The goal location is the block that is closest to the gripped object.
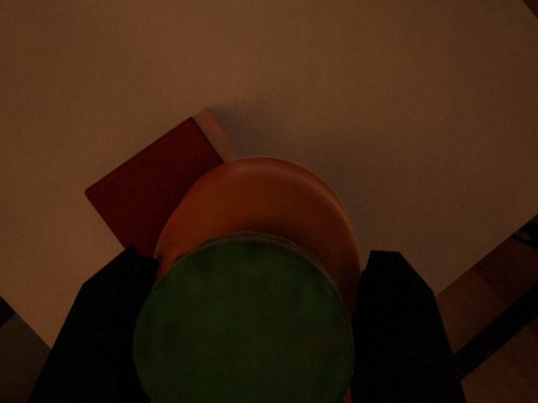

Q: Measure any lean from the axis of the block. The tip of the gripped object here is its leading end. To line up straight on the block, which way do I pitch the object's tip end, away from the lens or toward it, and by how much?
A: Away from the lens, 5.0°

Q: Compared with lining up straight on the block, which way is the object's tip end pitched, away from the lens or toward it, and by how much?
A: Toward the lens, 5.0°

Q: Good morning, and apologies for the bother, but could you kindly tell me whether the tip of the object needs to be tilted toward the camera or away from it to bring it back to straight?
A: Away

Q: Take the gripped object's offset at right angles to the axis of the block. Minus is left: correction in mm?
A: -7 mm

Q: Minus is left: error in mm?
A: 7 mm

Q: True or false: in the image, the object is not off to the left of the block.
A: True

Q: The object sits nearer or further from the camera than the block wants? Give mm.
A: Nearer, 9 mm.

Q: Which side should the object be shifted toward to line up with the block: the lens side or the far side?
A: the far side
